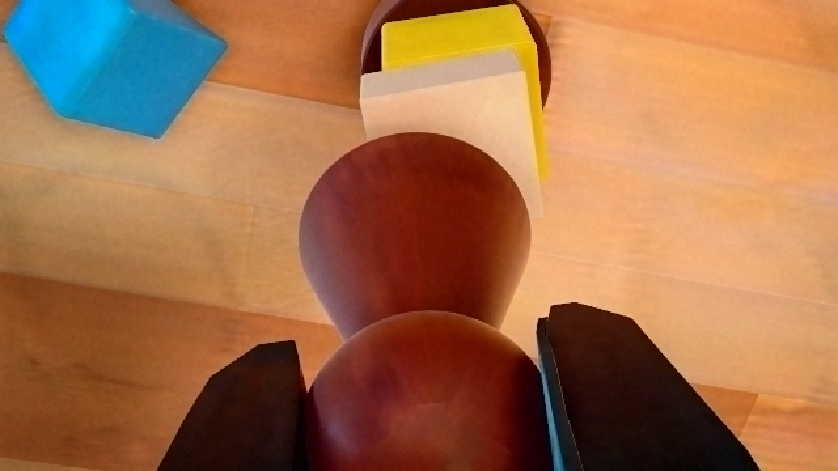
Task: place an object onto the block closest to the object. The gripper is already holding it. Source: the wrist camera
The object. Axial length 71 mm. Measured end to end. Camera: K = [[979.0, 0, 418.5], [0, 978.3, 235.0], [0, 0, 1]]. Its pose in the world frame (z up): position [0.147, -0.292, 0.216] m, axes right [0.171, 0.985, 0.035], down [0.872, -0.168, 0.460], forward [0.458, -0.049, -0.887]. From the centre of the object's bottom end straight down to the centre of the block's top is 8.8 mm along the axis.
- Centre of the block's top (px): [455, 162]
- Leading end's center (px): [414, 238]
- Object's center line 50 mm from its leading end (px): [430, 417]
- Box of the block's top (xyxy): [357, 69, 546, 247]
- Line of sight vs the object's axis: 27°
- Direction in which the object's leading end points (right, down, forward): [-0.04, -0.44, 0.89]
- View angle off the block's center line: 23°
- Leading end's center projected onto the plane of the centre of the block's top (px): [413, 215]
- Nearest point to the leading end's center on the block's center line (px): [458, 183]

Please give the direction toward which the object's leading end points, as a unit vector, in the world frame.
[0.01, -0.01, -1.00]

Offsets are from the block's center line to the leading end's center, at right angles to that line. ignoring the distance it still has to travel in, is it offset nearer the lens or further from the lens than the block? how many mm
further from the lens, 9.3 mm

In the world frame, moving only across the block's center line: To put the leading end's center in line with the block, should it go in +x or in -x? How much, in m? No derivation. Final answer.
-x, 0.0088 m

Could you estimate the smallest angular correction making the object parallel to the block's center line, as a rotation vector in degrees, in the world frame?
[1, 1, 0]

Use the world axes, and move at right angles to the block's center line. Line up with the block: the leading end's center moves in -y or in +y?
+y

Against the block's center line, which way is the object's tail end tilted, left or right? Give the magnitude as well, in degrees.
Right, 1°

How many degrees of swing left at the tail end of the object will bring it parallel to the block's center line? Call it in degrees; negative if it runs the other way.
1

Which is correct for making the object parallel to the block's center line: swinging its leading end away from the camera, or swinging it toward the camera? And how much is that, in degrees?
Toward, 1°
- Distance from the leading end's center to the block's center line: 0.0125 m
